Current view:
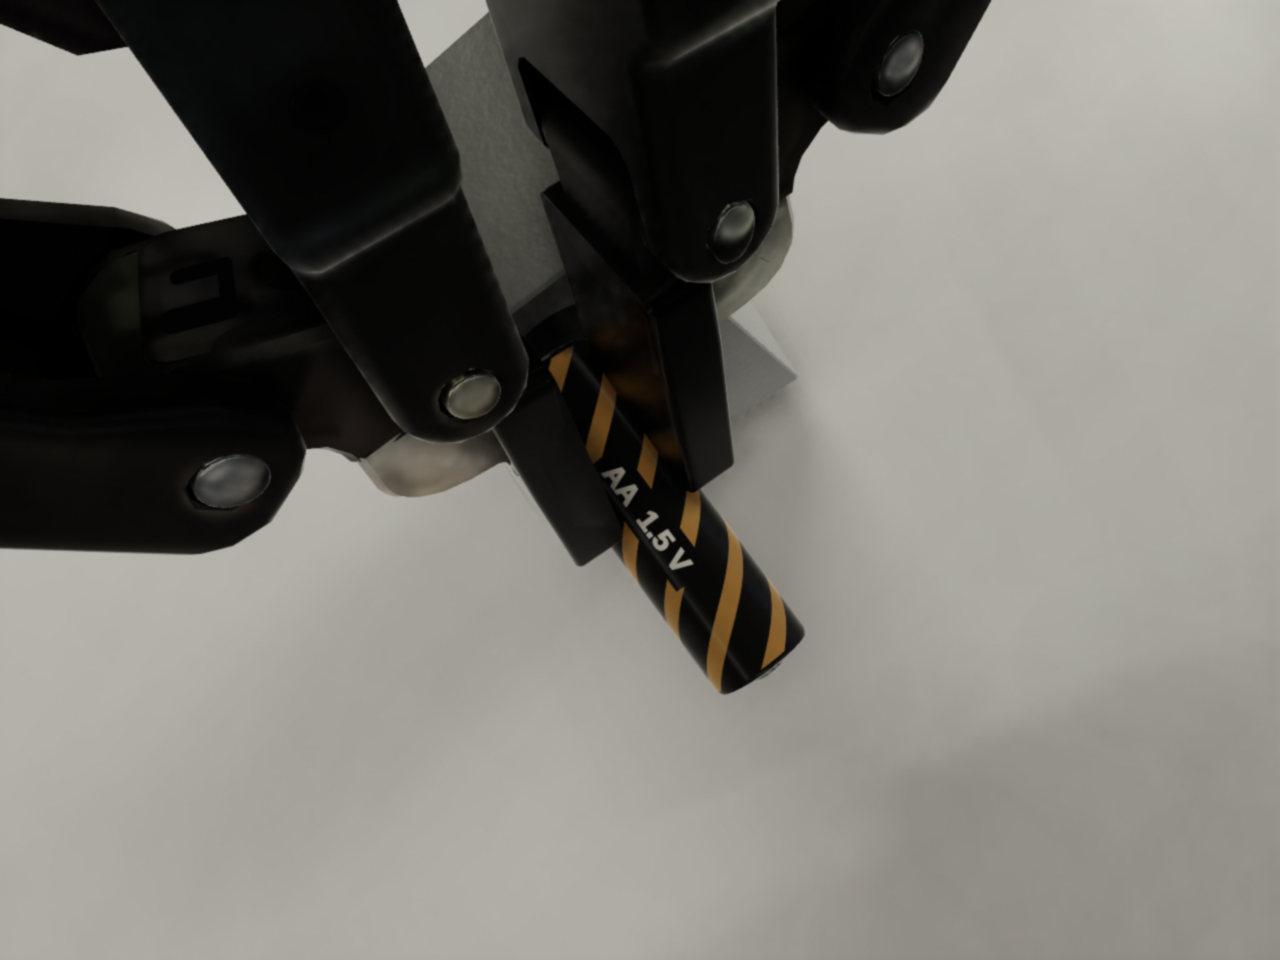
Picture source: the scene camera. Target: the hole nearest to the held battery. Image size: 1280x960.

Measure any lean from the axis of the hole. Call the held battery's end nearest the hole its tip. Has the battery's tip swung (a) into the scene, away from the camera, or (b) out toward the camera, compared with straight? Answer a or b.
b
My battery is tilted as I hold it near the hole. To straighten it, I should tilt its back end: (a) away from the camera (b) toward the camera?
b
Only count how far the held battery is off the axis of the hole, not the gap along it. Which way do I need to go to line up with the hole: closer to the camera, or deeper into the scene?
Deeper into the scene.
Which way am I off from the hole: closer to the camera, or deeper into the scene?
Closer to the camera.
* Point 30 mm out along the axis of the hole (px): (672, 525)
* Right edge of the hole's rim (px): (618, 307)
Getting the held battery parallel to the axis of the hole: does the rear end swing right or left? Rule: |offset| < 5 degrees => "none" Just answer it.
Left
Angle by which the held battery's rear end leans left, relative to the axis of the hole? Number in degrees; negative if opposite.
-7
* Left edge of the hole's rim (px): (514, 365)
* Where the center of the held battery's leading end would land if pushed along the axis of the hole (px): (535, 350)
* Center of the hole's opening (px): (566, 336)
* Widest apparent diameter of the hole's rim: 118 px
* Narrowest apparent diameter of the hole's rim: 49 px
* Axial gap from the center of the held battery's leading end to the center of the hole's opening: 3.1 mm
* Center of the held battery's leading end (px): (545, 369)
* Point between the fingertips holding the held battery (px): (617, 465)
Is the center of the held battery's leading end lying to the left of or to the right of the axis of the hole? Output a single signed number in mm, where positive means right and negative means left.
-4.7
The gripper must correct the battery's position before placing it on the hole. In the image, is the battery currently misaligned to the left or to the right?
To the left
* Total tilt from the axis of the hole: 13 degrees
